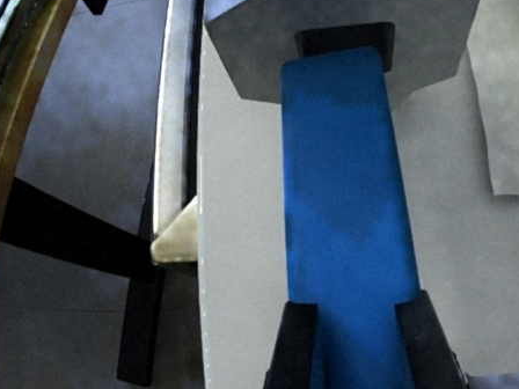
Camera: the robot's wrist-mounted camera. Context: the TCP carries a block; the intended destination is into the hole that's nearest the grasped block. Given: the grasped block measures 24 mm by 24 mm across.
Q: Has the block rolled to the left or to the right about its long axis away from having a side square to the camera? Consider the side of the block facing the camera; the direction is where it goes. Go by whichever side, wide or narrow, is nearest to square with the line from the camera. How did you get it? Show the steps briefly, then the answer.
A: Across its leading end, its midline runs from (290,88) to (381,72)
Square to the camera, that would run from (290,85) to (381,75)
So it's rolled about 5° to the left
Answer: Left
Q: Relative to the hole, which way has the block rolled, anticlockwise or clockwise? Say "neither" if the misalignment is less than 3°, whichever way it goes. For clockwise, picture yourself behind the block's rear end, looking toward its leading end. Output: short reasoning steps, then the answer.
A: Across its leading end, its midline runs from (290,88) to (381,72)
Matched to the hole, that would run from (290,85) to (381,75)
So it's rolled about 5° anticlockwise
Answer: Anticlockwise
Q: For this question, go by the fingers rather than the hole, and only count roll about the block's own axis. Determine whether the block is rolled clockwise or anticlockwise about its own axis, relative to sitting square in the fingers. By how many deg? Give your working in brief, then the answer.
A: Across its leading end, its midline runs from (290,88) to (381,72)
Square in the fingers, that would run from (290,85) to (381,75)
So it's rolled about 5° anticlockwise
Answer: Anticlockwise, 5°
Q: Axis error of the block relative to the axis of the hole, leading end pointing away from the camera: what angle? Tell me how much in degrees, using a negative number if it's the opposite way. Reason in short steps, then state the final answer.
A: If it were straight, the block would be seen about 60° from end-on
It's seen about 51° from end-on
Its rear end leans 60 - 51 = 9° nearer to the camera, so its leading end points further from the camera
Answer: 9
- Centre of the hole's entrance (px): (346,53)
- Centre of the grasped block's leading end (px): (335,80)
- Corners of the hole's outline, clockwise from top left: (292,31), (396,20), (391,72), (304,81)
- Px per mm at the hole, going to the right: 3.8
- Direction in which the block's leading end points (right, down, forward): [-0.09, -0.82, 0.56]
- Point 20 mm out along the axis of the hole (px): (354,121)
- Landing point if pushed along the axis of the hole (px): (332,54)
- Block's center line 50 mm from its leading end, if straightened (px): (356,280)
